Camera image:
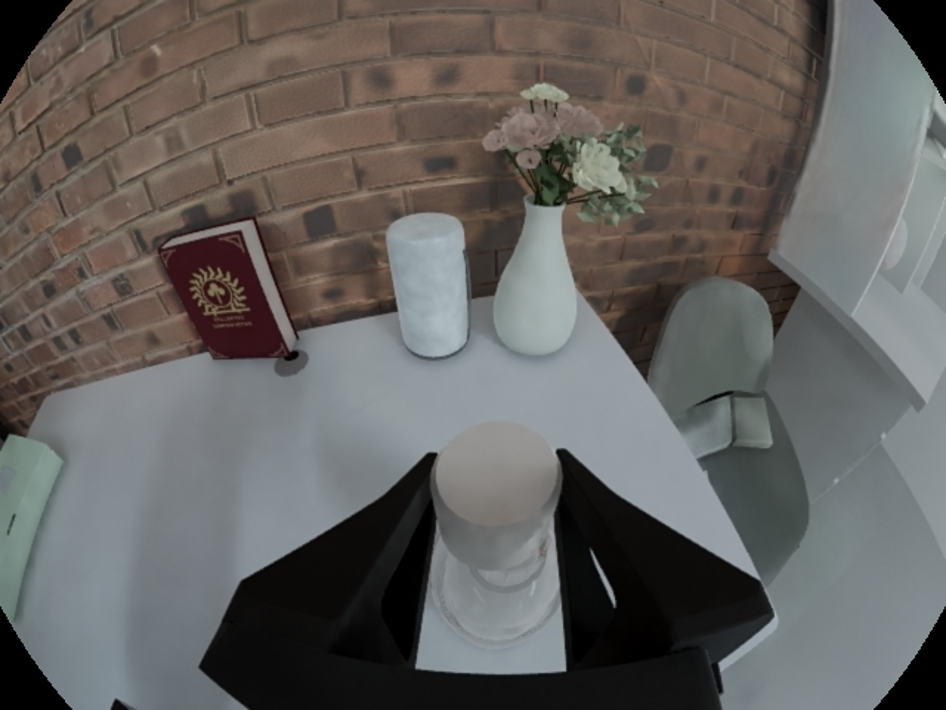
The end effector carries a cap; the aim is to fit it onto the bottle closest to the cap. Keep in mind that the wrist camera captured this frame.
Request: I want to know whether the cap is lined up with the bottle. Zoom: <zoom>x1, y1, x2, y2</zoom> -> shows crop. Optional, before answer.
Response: <zoom>410, 440, 620, 650</zoom>
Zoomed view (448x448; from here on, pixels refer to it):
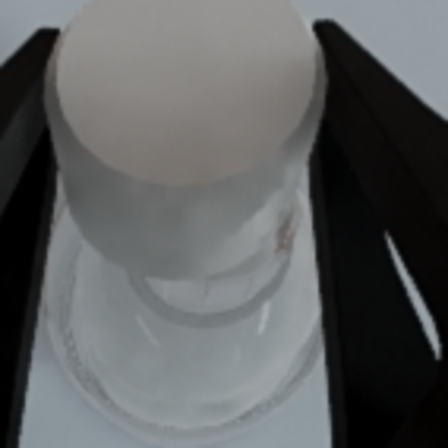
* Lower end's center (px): (181, 166)
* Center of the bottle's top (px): (217, 206)
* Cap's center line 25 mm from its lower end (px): (185, 82)
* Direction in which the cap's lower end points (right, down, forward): [0.03, 0.77, 0.63]
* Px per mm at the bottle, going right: 5.3
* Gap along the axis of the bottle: 29.8 mm
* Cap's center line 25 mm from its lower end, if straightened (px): (187, 96)
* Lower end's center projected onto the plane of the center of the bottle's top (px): (177, 221)
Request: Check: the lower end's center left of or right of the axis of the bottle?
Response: Left
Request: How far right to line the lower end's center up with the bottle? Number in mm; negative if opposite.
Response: 6.9
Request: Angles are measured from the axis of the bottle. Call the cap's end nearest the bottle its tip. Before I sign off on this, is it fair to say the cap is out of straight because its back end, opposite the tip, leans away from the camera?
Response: Yes
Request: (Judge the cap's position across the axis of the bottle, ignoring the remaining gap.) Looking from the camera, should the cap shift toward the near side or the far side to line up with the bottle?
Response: Far side
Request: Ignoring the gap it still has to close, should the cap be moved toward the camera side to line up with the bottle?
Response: No
